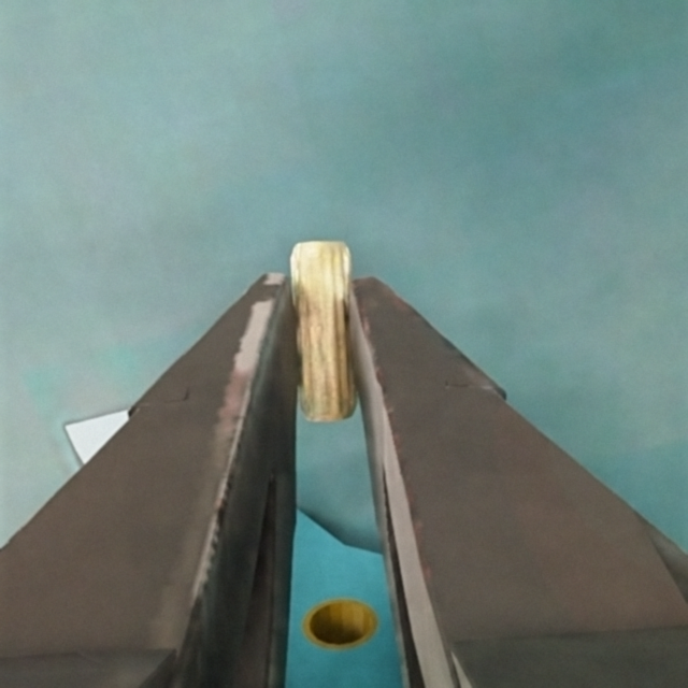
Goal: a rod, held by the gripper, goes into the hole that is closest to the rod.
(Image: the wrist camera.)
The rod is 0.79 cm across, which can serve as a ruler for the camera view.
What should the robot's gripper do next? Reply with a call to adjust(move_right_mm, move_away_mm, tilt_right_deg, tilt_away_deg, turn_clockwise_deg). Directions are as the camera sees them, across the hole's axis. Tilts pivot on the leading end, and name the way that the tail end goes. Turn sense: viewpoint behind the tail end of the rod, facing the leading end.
adjust(-0.3, 0.1, -1, -14, 0)
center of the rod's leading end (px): (329, 417)
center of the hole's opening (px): (340, 622)
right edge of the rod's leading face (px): (357, 415)
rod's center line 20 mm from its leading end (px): (321, 270)
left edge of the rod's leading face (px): (300, 418)
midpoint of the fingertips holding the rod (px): (330, 380)
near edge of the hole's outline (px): (341, 644)
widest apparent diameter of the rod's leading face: 57 px
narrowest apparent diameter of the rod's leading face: 9 px
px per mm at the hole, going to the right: 6.6
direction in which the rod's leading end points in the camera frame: [0.05, 1.00, 0.06]
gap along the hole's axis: 3.4 cm
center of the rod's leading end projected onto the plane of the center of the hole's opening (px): (342, 622)
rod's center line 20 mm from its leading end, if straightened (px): (320, 273)
